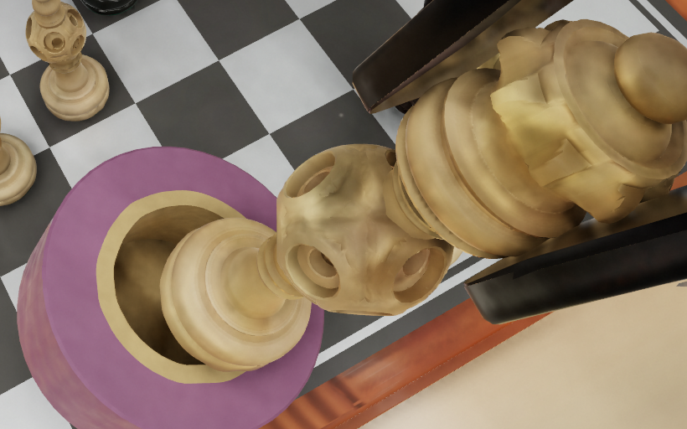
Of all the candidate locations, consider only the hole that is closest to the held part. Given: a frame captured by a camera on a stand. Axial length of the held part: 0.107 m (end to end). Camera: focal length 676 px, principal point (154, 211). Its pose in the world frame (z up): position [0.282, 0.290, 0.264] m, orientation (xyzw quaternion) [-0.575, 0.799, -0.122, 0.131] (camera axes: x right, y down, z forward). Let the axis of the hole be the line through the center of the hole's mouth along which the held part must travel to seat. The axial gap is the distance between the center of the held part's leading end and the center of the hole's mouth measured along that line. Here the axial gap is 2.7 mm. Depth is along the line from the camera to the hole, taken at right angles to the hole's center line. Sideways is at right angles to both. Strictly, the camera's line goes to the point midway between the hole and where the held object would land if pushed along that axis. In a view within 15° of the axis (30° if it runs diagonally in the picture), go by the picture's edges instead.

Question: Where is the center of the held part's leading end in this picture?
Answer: (229, 296)

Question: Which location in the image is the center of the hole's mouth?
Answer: (194, 281)

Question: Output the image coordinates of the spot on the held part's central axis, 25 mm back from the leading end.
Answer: (280, 266)

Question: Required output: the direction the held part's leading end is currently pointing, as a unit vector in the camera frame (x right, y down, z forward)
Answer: [-0.34, 0.36, 0.87]

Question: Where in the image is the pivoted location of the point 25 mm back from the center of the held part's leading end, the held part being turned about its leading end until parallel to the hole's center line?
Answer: (281, 264)

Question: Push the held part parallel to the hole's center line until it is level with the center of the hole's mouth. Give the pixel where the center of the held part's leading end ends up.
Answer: (224, 299)

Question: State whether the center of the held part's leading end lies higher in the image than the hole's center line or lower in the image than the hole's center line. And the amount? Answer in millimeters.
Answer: 8 mm lower

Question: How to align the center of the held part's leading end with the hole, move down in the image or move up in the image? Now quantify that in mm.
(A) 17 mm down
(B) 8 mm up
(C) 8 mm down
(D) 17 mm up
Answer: B

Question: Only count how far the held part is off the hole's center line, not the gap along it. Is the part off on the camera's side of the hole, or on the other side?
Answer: the other side

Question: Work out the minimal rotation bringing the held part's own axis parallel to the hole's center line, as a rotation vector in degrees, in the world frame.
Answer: [1, 1, 1]

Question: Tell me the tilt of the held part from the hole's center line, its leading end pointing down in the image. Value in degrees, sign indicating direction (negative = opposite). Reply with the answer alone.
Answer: -1

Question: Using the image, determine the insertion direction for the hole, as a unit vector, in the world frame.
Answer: [0.07, 0.42, -0.91]

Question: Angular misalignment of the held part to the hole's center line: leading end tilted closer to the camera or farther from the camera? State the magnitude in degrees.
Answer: 1° farther

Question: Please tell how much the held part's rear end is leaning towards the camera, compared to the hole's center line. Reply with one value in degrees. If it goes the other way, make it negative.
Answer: 1

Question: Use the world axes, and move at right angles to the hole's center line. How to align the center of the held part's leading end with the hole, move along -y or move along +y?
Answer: +y

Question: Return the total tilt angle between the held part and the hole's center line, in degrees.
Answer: 2
